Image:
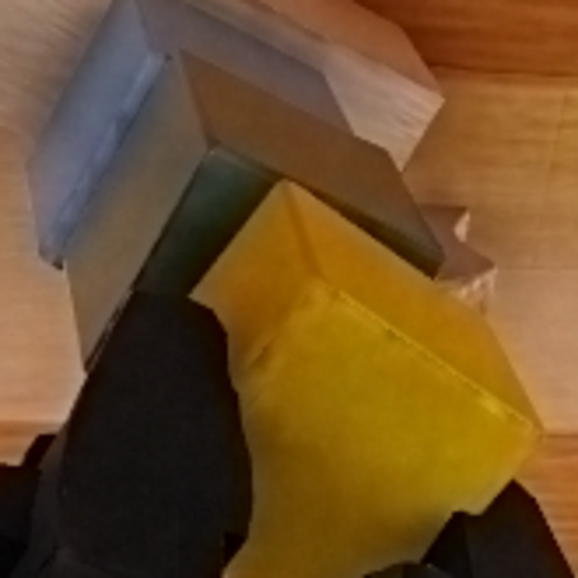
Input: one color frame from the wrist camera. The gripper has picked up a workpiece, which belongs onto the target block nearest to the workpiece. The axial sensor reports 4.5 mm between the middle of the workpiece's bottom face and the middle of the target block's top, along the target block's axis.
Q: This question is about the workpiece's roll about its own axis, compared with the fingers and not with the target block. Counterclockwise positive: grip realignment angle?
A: +7.1°
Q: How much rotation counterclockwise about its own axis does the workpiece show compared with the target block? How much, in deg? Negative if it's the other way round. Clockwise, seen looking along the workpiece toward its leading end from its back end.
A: -8.3
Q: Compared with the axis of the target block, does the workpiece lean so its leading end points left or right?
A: Right
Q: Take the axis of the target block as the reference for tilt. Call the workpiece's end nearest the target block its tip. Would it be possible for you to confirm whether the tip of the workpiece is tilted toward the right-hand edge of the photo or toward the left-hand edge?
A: It is tilted toward the right-hand edge.
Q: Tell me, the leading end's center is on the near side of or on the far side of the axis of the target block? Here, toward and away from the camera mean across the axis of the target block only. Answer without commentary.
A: Far side
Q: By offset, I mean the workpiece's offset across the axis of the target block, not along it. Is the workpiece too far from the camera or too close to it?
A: Too far from the camera, by 3 mm.
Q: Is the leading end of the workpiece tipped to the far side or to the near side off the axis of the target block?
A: Far side
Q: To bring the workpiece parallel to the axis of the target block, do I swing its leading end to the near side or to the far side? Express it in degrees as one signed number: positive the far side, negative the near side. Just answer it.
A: -4.5
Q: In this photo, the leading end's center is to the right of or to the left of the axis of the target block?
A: Right
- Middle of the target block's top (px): (266, 315)
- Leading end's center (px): (302, 352)
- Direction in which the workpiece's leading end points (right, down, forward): [-0.15, -0.48, 0.86]
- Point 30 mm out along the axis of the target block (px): (318, 458)
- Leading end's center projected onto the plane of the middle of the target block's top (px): (294, 332)
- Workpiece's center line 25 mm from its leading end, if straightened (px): (348, 473)
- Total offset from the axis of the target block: 4 mm
